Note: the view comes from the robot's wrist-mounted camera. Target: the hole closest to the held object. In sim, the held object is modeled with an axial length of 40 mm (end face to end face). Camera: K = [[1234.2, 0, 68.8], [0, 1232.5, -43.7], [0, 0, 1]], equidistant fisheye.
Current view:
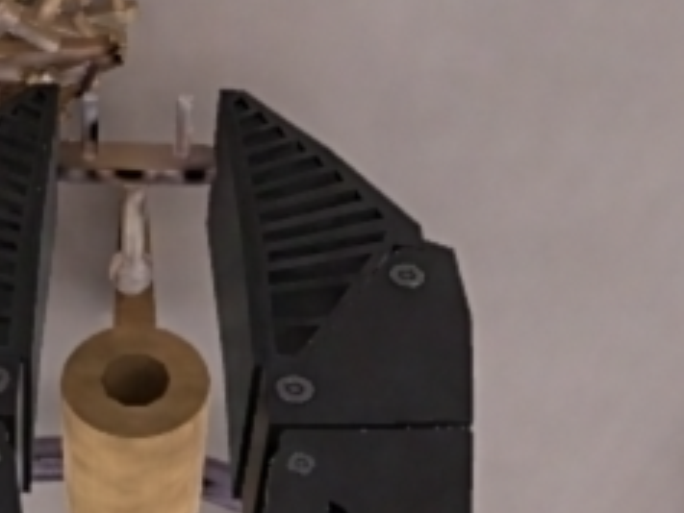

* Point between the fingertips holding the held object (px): [135, 158]
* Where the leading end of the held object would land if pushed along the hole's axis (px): [131, 300]
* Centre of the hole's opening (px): [135, 379]
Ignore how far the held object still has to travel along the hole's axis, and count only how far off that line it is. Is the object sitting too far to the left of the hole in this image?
Yes
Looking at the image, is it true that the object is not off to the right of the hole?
Yes
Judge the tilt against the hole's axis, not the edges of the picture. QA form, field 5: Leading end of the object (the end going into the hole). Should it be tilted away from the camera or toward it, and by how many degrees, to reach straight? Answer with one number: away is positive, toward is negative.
6°
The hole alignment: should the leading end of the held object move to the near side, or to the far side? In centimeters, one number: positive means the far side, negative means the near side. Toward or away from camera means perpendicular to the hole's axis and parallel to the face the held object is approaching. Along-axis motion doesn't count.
-1.81
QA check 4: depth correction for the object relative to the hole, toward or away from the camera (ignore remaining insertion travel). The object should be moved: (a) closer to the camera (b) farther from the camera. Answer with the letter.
a
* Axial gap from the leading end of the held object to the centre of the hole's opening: 0.35 cm
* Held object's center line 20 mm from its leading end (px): [134, 197]
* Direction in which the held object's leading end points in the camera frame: [0.00, 0.90, 0.43]
